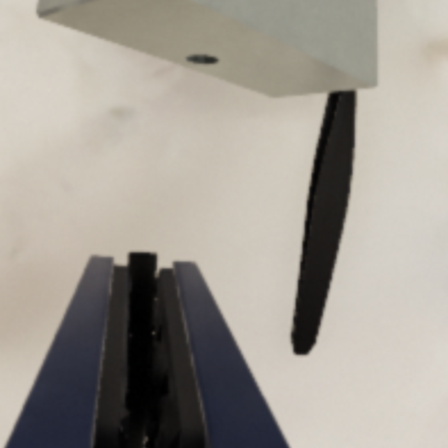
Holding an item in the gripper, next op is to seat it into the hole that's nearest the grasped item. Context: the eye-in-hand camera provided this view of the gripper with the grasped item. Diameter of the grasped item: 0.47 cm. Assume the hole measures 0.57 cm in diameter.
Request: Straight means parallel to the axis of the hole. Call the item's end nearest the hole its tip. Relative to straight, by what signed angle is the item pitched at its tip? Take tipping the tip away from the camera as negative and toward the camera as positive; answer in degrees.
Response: -5°
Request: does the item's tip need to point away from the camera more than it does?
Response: no
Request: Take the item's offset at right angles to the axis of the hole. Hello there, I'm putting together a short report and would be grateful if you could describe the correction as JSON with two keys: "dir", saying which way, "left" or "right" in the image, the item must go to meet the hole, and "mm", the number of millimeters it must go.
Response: {"dir": "right", "mm": 7.4}
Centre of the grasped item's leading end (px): (143, 253)
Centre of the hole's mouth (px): (202, 59)
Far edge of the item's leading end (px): (143, 254)
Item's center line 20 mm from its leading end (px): (134, 376)
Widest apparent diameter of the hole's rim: 33 px
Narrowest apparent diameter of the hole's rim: 9 px
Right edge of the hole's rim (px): (219, 60)
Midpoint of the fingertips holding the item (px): (137, 340)
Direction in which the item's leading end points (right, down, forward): [0.07, -0.97, 0.25]
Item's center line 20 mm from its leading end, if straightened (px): (132, 374)
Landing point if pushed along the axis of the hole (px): (159, 51)
